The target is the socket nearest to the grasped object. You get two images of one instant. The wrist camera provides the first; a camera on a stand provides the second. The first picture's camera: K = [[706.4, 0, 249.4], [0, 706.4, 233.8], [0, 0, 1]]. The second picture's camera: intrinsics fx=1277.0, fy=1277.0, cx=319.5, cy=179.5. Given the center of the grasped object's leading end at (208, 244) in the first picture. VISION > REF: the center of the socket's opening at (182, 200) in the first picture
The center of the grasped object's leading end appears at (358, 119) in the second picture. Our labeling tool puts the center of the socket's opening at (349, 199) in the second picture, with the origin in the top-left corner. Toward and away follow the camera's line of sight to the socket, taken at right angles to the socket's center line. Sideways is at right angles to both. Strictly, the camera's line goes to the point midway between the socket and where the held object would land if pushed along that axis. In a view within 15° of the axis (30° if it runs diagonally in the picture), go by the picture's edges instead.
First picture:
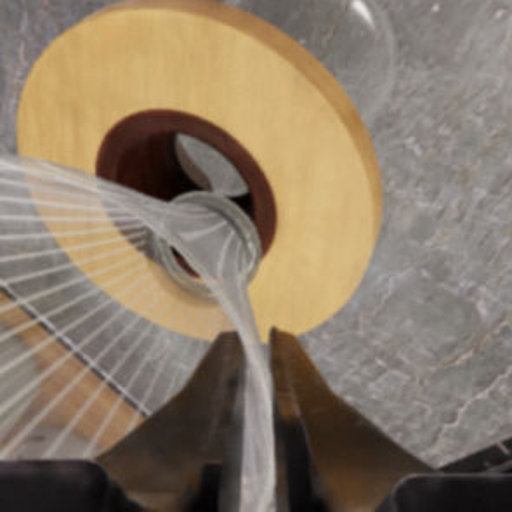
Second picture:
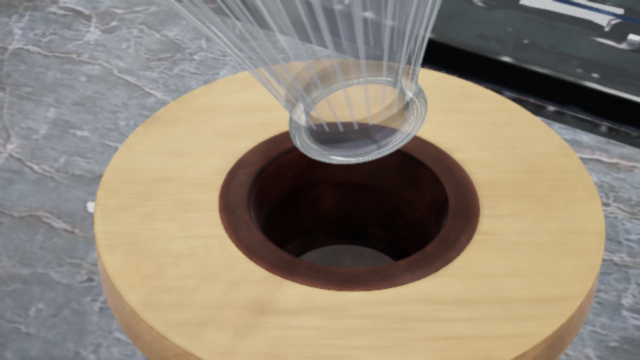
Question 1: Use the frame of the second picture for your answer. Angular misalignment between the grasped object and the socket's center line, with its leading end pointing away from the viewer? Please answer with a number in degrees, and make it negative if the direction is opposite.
+3
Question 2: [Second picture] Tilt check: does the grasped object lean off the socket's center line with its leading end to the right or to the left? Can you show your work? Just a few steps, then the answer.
Leading end at (358, 119)
30 mm back along its center line: (332, 17)
If it were straight, that would be at (363, 11)
The difference has a component of 30.2 px to the left
At about 4.46 px/mm, that's 30.2 / 4.46 = 6.8 mm
Its tail end leans asin(6.8 / 30) = 13° that way, so its leading end points to the right
Final answer: right
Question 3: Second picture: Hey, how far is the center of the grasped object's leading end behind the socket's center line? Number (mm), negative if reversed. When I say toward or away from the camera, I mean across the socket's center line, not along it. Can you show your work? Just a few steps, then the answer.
The second picture: leading end at (358, 119), socket at (349, 199)
The first picture: leading end at (208, 244), socket at (182, 200)
Let g be the gap along the axis, d the offset away from the second picture's camera, and s the offset to the right in the second picture
s ≈ 1.5 mm
In the second picture it looks 19.3 mm out along the axis: 0.77 g + 0.64 d = 19.3
In the first picture it looks 14.0 mm across the axis (right is positive): 0.91 d + 0.41 s = 14.0
Solving: g = 12.8 mm, d = 14.7 mm
Final answer: +14.7
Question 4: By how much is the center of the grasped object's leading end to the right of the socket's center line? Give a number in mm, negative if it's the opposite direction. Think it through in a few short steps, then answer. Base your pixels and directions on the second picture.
Leading end at (358, 119), socket at (349, 199)
Gap along the axis ≈ 12.9 mm
Pushed straight in, it lands at (356, 161)
Its miss has a component of 6.2 px to the right
Scale that way ≈ 4.15 px/mm
Offset = 6.2 / 4.15 = 1.5 mm
Final answer: +1.5
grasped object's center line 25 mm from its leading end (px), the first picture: (170, 279)
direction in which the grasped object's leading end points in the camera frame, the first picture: [0.35, -0.36, 0.86]
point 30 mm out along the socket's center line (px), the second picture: (353, 96)
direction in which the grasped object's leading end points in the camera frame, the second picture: [0.21, 0.73, 0.65]
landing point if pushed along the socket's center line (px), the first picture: (225, 220)
